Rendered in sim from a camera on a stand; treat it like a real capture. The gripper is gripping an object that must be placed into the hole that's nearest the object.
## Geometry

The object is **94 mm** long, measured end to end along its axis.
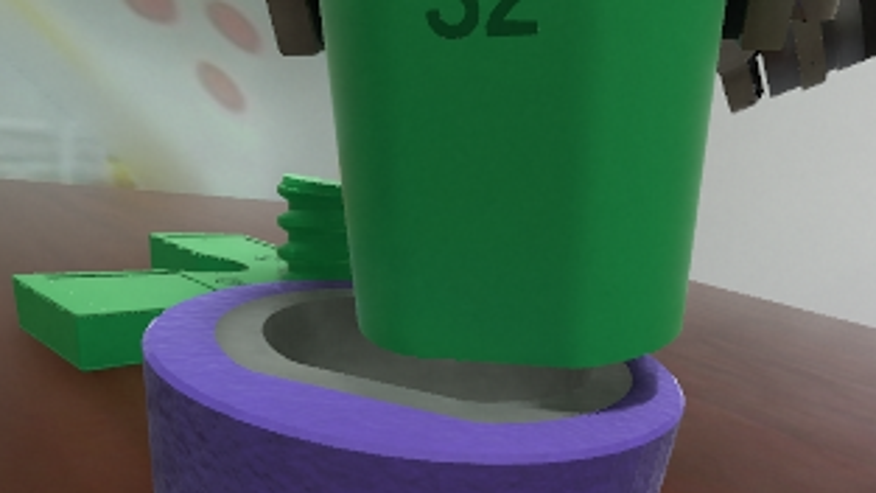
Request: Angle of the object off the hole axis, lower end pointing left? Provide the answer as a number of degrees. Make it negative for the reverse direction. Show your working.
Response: Lower end at (520, 311)
30 mm back along its center line: (521, 49)
If it were straight, that would be at (563, 55)
The difference has a component of 42.8 px left
At about 8.89 px/mm, that's 42.8 / 8.89 = 4.8 mm
Its back end leans asin(4.8 / 30) = 9° that way, so its lower end points right
Final answer: -9
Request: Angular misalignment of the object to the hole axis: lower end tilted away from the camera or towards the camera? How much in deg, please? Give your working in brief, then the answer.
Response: If it were straight, the object would be seen about 77° from end-on
It's seen about 74° from end-on
Its back end leans 77 - 74 = 3° towards the camera, so its lower end points away from the camera
Final answer: 3° away
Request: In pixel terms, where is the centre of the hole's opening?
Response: (436, 338)
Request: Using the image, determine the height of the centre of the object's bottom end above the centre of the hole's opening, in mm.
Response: 5.7
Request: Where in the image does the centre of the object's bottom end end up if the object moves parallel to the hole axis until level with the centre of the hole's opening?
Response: (513, 352)
